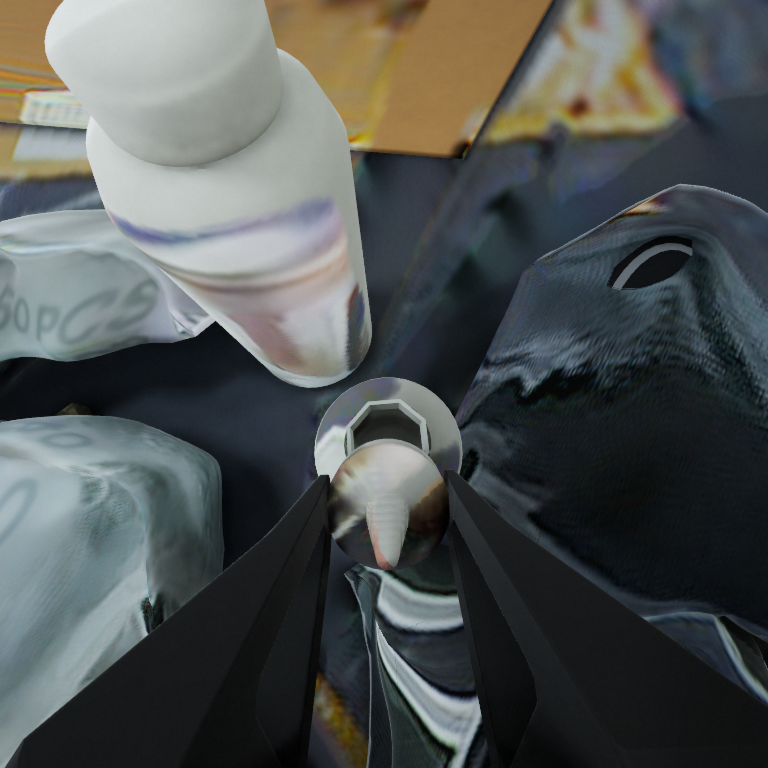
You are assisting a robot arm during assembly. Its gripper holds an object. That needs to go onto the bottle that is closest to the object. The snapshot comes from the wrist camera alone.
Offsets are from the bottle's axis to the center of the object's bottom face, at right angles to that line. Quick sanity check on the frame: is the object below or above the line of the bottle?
Below
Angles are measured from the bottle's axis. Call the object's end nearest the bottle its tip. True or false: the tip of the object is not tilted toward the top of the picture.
False
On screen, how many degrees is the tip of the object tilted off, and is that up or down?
17°, up
